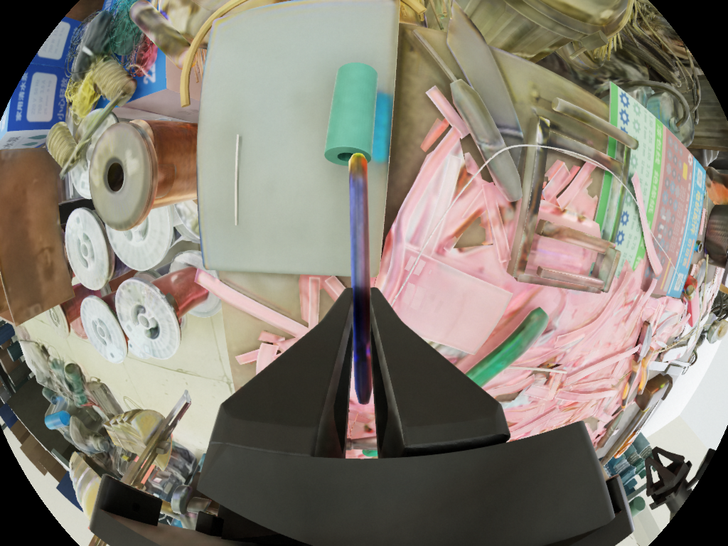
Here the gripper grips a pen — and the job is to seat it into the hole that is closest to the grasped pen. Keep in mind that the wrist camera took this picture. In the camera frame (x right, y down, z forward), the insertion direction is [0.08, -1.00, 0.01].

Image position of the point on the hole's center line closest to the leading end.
(347, 158)
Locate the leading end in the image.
(357, 155)
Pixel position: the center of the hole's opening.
(347, 157)
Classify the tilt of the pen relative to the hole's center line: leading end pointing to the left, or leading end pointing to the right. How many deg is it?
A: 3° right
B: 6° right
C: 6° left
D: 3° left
C
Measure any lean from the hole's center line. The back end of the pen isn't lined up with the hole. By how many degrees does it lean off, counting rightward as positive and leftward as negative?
+6°
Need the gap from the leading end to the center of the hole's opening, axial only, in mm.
0.9 mm
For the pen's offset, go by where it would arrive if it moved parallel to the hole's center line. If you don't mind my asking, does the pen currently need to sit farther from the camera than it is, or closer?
farther
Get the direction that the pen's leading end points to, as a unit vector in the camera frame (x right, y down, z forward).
[-0.02, -1.00, 0.00]
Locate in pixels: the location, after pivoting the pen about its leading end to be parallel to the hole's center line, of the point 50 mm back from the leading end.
(348, 263)
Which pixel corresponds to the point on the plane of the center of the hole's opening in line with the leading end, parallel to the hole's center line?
(357, 153)
